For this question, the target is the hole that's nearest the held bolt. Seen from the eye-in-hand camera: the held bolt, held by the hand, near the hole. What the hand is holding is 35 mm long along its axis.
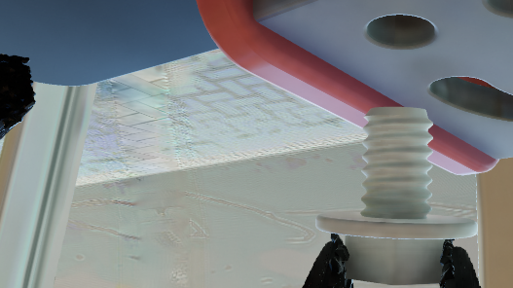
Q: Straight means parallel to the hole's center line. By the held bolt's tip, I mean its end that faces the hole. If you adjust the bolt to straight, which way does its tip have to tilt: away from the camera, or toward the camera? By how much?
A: Away from the camera, 15 degrees
